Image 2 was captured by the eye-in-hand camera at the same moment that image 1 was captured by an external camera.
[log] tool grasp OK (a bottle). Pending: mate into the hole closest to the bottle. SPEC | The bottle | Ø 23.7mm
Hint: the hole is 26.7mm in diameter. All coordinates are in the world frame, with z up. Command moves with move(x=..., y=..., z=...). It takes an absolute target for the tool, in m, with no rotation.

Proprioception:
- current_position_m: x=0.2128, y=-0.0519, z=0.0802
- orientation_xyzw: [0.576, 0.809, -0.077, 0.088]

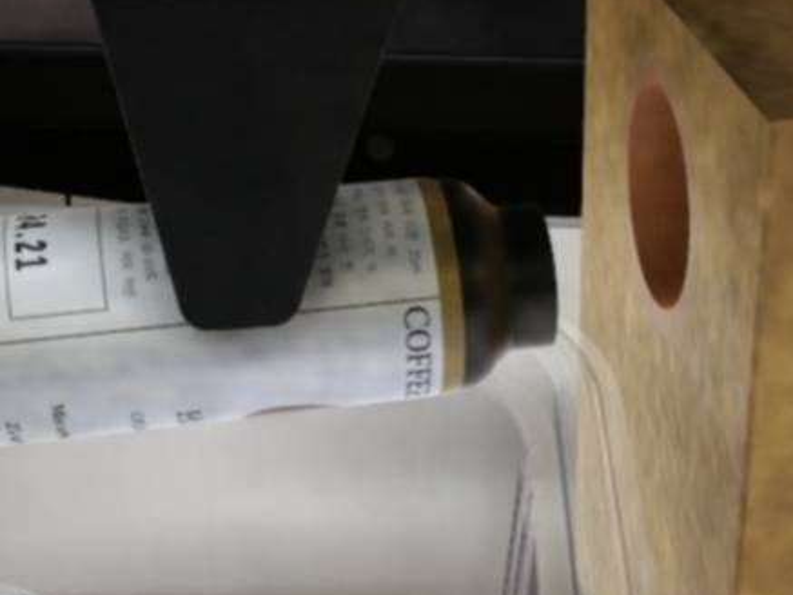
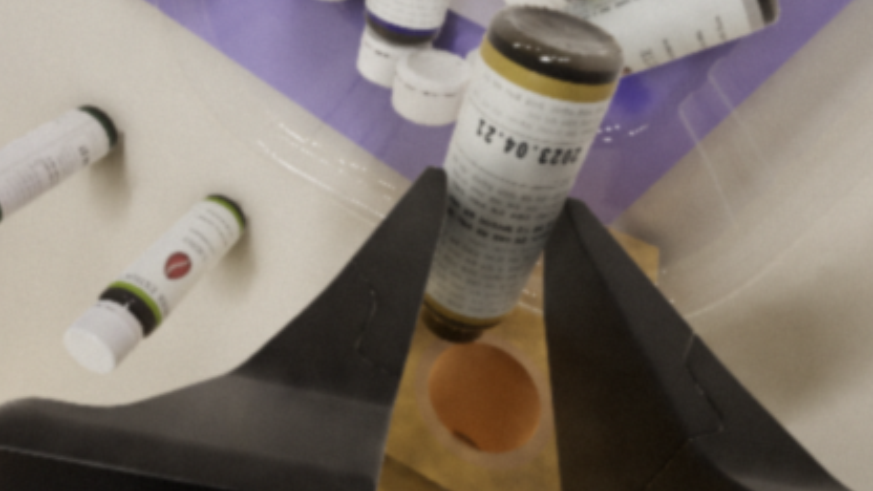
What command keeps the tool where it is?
move(x=0.2128, y=-0.0519, z=0.0802)
